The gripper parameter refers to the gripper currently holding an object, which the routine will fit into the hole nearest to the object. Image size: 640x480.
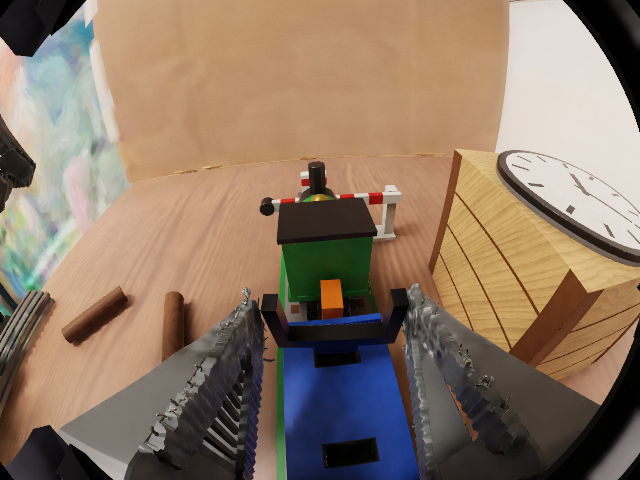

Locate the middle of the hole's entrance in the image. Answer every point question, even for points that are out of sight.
[336, 355]
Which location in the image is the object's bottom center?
[336, 346]
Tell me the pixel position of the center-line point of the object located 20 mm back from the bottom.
[335, 329]
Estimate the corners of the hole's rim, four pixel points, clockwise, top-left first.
[315, 349], [355, 345], [358, 361], [316, 366]
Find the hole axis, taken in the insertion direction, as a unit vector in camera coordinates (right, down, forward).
[0.05, 0.79, 0.61]
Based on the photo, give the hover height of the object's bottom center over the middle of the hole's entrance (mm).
9.7
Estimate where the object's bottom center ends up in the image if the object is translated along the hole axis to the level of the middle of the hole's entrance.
[336, 355]
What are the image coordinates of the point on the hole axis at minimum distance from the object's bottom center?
[336, 346]
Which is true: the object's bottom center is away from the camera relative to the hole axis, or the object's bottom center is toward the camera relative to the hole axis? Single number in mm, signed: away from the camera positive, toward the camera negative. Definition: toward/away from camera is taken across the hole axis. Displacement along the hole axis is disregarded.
0.0
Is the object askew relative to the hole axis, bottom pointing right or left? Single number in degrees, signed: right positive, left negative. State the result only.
0.9
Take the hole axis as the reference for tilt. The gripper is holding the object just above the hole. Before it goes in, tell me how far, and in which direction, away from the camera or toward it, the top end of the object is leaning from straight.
6.6 degrees, toward the camera
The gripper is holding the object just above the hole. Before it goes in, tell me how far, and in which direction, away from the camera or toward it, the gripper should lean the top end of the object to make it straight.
6.6 degrees, away from the camera
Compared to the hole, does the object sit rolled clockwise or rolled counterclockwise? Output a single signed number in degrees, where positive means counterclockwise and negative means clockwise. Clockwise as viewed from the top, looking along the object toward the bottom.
-5.3
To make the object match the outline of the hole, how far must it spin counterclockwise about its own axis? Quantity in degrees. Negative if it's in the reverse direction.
5.3
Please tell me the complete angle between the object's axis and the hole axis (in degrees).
6.7
